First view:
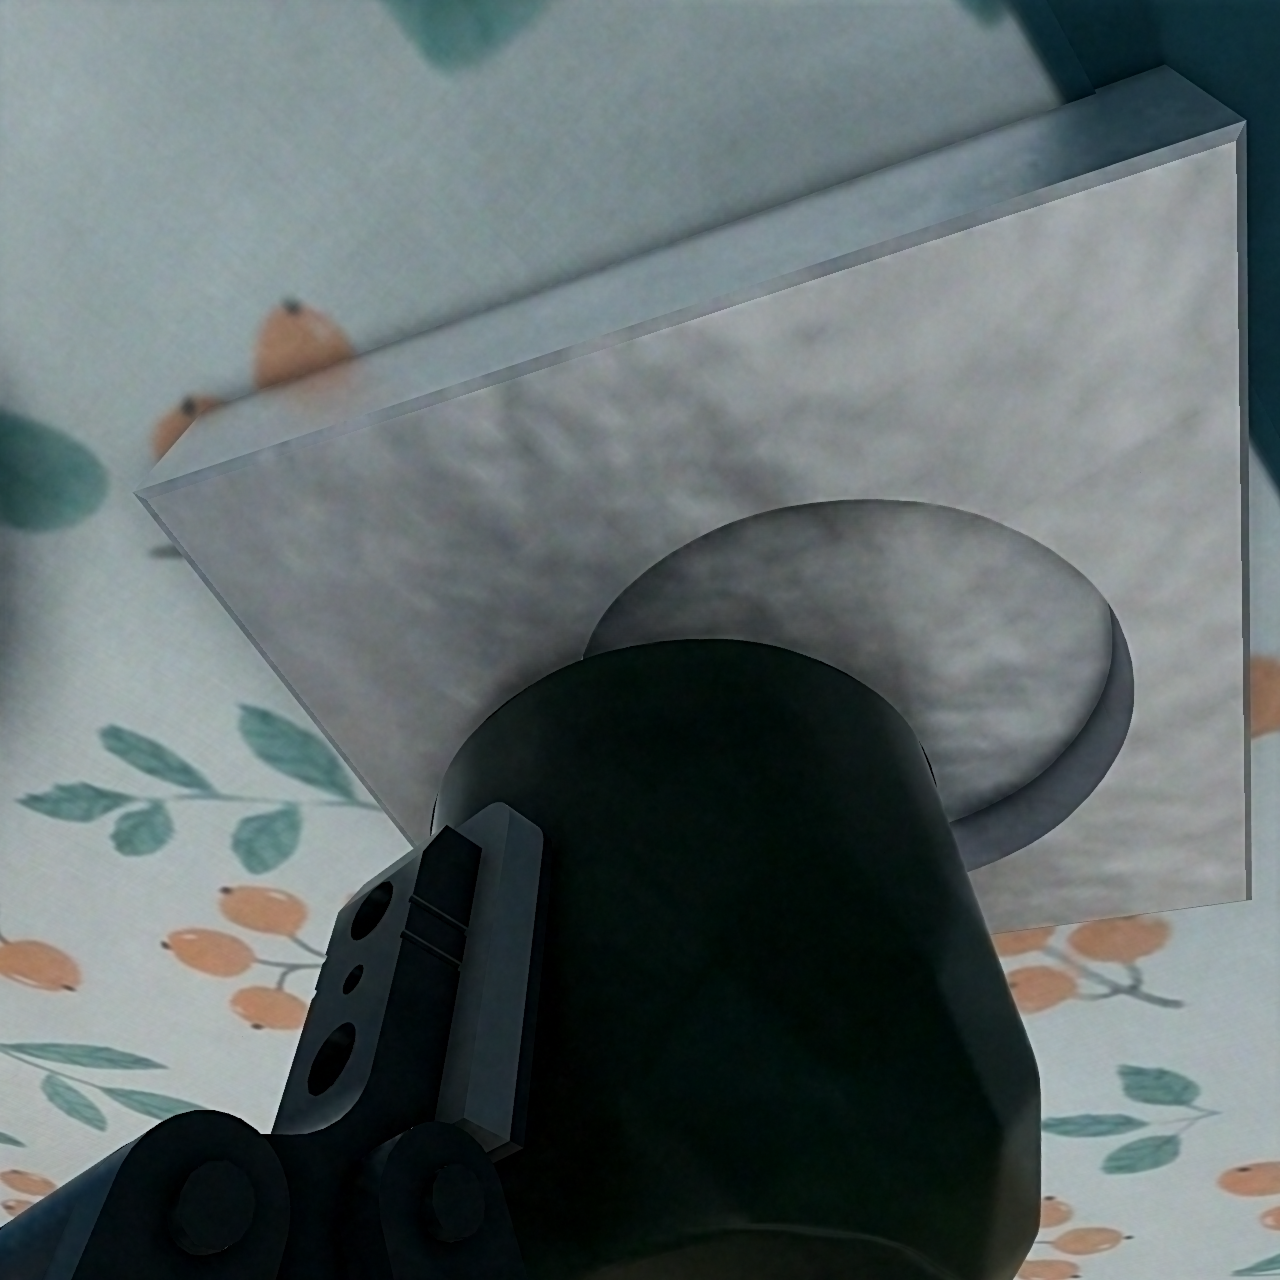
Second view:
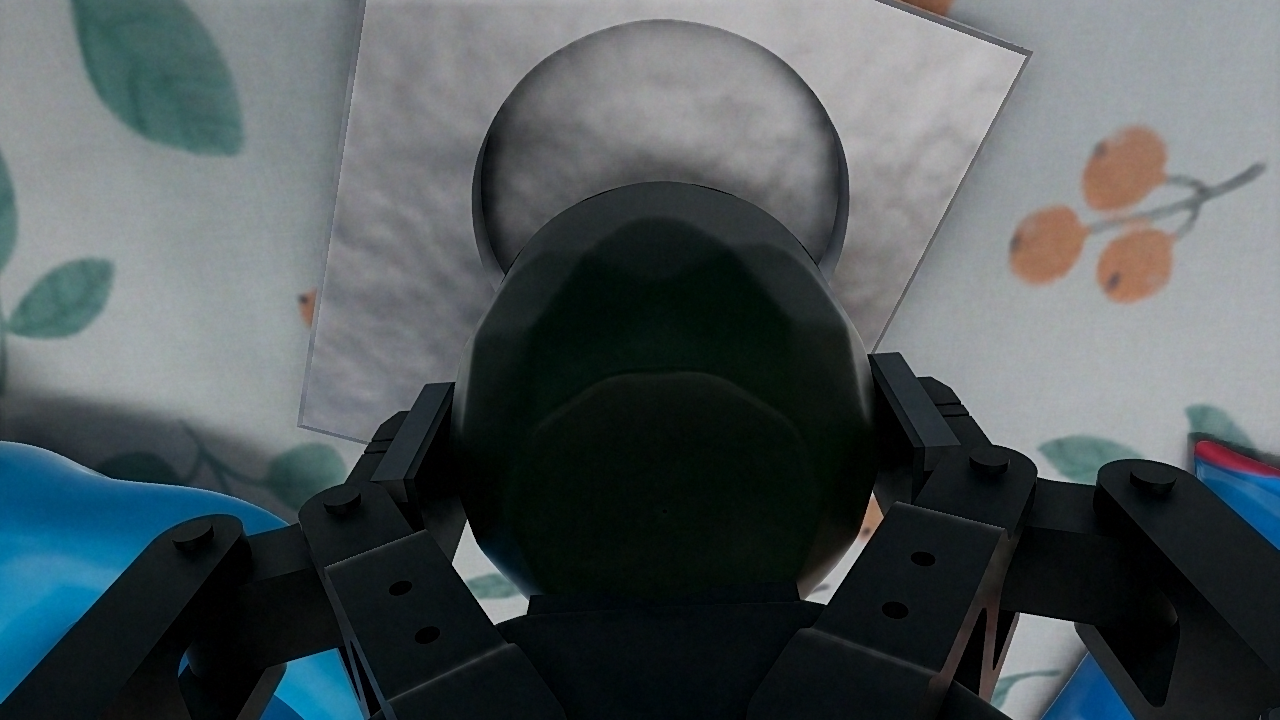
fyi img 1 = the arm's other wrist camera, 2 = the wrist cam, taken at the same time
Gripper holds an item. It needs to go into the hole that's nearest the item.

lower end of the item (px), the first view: x=686, y=851
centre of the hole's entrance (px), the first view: x=842, y=730
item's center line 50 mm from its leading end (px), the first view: x=726, y=1167
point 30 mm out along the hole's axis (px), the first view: x=858, y=900
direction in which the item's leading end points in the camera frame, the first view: [-0.05, -0.54, 0.84]
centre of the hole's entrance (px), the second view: x=660, y=221
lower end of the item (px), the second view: x=662, y=361
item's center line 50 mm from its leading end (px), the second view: x=663, y=458
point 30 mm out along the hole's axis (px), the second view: x=663, y=278
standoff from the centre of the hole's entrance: 9.5 mm
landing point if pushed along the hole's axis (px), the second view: x=662, y=341
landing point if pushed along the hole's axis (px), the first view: x=689, y=804
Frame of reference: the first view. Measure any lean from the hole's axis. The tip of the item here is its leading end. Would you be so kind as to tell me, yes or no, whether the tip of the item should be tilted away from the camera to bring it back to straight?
No
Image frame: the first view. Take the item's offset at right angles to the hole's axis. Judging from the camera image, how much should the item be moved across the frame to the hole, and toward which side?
23.7 mm toward the right
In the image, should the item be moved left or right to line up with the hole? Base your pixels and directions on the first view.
Right
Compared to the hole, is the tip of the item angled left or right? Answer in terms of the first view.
Left.
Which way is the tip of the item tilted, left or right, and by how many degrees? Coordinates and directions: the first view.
Left, 8.4 degrees
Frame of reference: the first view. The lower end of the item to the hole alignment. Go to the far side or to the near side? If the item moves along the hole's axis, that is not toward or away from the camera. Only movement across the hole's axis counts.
near side
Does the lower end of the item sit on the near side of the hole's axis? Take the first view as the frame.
no
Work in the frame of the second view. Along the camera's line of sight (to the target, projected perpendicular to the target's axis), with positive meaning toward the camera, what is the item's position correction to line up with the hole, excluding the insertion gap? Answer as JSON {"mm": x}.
{"mm": 29.0}
